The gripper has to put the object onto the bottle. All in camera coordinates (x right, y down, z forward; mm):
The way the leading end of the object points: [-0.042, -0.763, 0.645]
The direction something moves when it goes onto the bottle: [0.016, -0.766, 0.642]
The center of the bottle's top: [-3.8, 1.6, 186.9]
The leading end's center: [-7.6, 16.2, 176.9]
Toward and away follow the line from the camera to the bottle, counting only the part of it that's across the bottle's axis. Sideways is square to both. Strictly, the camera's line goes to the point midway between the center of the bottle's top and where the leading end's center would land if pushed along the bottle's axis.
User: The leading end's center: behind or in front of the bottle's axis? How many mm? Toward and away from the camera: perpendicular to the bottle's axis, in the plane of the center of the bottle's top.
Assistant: 2 mm behind
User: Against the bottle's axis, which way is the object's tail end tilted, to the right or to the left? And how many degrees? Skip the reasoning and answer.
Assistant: 3 deg right
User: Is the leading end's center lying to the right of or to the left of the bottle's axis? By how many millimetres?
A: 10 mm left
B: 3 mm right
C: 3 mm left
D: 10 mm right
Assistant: C
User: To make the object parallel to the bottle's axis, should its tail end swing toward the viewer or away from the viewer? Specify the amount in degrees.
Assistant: 0 deg
